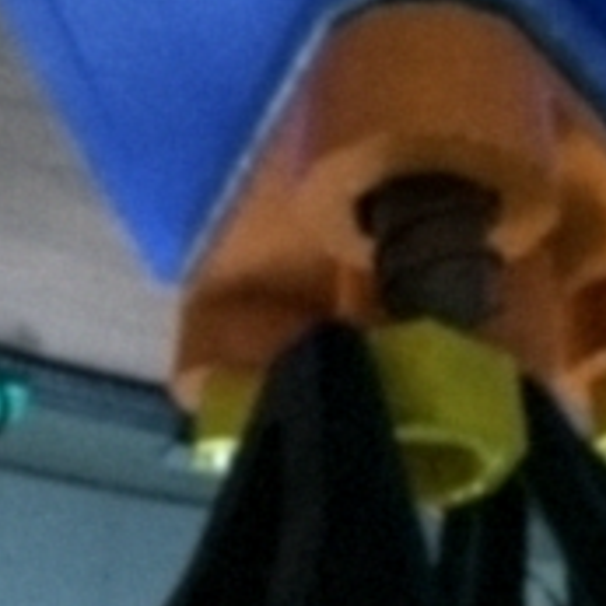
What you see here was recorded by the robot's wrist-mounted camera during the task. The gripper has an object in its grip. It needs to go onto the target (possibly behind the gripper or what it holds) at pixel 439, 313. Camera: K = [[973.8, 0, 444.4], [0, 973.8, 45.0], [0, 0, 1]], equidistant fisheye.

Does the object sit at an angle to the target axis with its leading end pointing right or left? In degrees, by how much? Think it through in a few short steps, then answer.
Leading end at [402, 376]
10 mm back along its center line: [406, 436]
If it were straight, that would be at [403, 439]
The difference has a component of 3.2 px right
At about 6.96 px/mm, that's 3.2 / 6.96 = 0.5 mm
Its tail end leans asin(0.5 / 10) = 3° that way, so its leading end points left
Answer: Left, 3 deg
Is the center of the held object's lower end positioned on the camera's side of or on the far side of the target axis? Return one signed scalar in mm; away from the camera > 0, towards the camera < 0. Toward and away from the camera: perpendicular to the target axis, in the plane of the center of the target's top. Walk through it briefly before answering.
Leading end at [402, 376], target at [439, 313]
Gap along the axis ≈ 7.6 mm
Pushed straight on, it lands at [402, 331]
Its miss has a component of 17.5 px away from the camera
Scale that way ≈ 2.86 px/mm
Offset = 17.5 / 2.86 = 6.1 mm
Answer: 6.1
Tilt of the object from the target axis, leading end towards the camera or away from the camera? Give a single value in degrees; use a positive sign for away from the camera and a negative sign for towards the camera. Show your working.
Leading end at [402, 376]
10 mm back along its center line: [406, 436]
If it were straight, that would be at [403, 439]
The difference has a component of 2.4 px towards the camera
At about 2.21 px/mm, that's 2.4 / 2.21 = 1.1 mm
Its tail end leans asin(1.1 / 10) = 6° that way, so its leading end points away from the camera
Answer: 6
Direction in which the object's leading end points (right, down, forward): [-0.08, -0.66, 0.74]
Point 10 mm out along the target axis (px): [441, 375]
